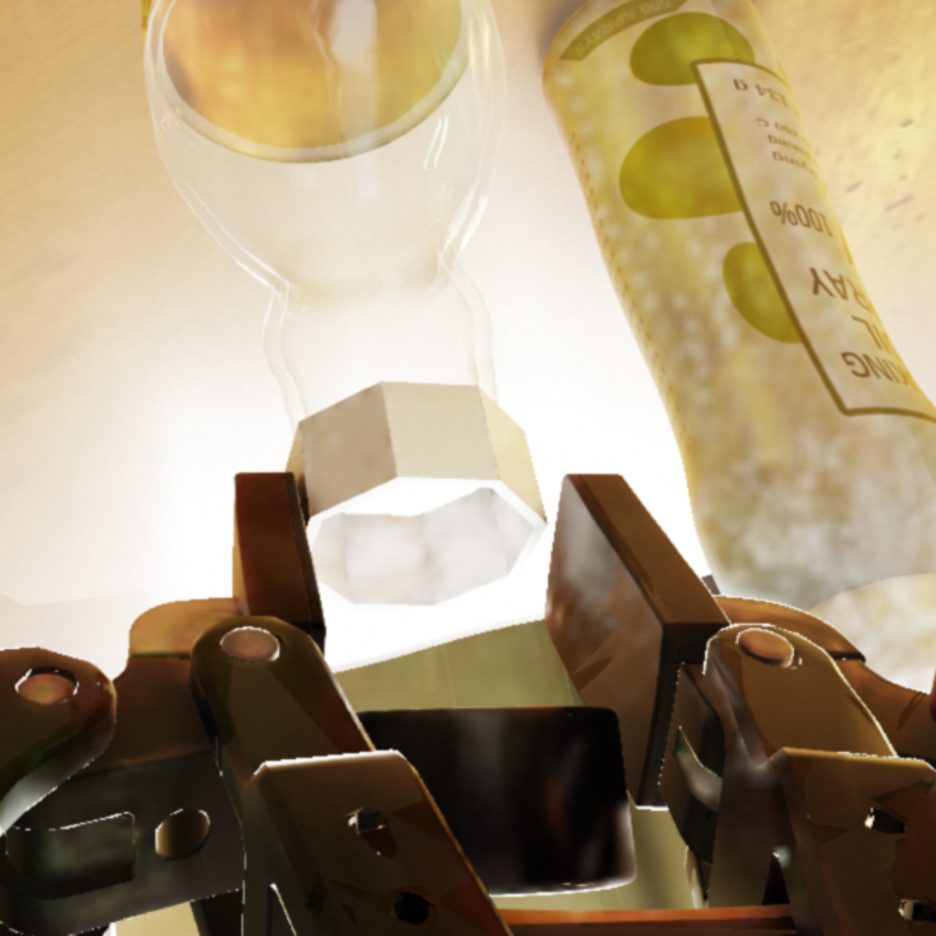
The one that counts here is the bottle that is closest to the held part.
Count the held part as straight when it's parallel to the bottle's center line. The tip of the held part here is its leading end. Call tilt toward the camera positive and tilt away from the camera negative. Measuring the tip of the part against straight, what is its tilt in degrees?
+24°
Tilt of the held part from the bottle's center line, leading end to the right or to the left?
Right
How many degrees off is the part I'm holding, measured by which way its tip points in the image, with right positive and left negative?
6°
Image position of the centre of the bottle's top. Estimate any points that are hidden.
[419, 548]
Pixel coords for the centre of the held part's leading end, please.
[450, 711]
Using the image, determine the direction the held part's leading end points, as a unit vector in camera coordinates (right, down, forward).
[-0.02, -0.96, 0.28]
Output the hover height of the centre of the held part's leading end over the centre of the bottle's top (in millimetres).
21 mm
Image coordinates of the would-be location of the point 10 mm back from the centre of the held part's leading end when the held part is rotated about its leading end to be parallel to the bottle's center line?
[466, 801]
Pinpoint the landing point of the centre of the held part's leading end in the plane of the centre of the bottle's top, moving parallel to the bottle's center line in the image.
[420, 548]
